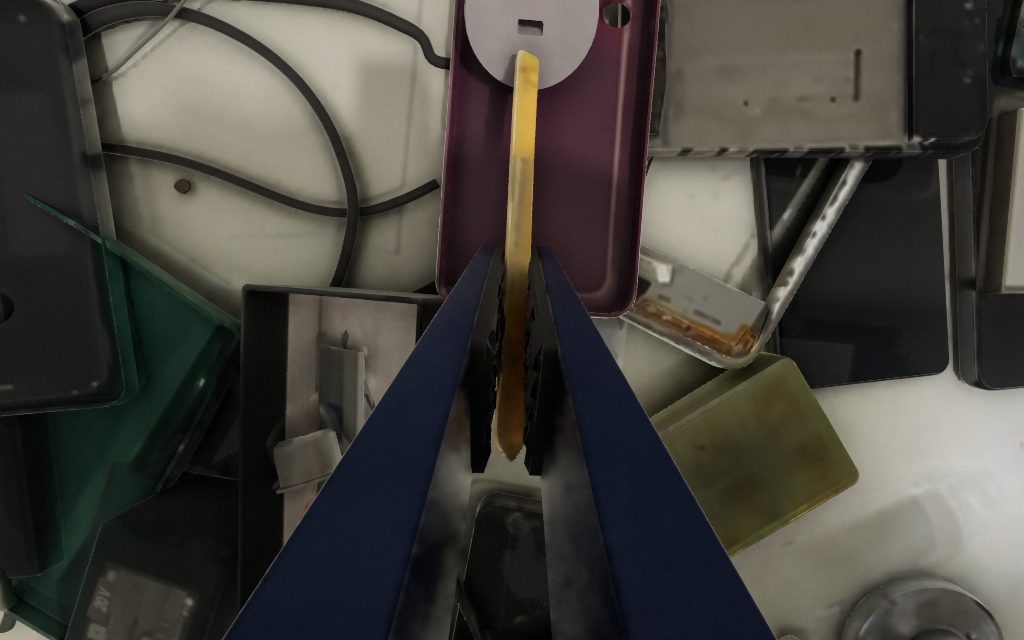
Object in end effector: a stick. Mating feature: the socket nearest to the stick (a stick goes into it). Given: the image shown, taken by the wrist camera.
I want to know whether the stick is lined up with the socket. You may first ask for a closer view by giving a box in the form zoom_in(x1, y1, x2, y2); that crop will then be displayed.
zoom_in(440, 0, 620, 180)
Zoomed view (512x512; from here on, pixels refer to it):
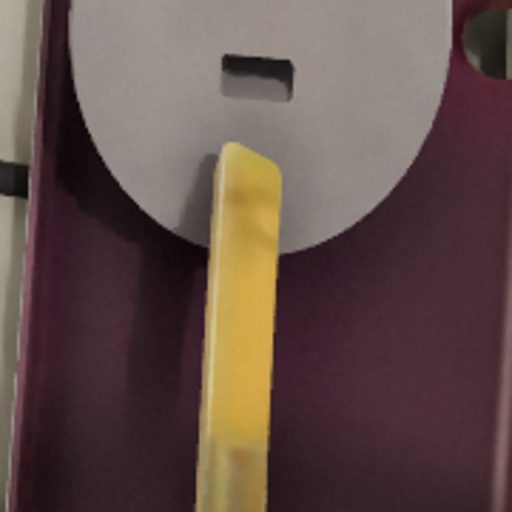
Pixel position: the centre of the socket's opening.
[257, 79]
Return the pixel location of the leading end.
[248, 161]
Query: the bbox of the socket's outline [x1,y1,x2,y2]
[219, 53, 295, 103]
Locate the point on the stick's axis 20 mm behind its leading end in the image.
[239, 325]
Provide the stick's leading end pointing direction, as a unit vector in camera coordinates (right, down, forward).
[0.05, -0.98, 0.20]
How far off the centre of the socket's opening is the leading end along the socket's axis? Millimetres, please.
5 mm
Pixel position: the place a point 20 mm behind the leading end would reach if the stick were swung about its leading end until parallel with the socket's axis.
[236, 319]
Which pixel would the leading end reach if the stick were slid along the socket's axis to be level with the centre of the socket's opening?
[250, 125]
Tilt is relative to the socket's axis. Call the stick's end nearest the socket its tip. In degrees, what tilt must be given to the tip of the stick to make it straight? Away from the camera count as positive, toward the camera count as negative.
+1.6°
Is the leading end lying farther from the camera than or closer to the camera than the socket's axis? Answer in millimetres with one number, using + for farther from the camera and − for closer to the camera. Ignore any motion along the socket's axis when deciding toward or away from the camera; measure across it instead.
4
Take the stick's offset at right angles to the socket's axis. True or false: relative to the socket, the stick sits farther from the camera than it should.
True
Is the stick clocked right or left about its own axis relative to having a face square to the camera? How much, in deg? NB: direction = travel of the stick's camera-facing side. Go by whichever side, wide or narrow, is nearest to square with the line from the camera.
19.1° right
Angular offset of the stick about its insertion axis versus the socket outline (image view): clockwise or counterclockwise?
clockwise
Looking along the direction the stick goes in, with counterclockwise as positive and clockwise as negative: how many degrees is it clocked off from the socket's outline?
-17.9°
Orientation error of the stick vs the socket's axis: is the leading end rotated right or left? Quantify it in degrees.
1.0° left
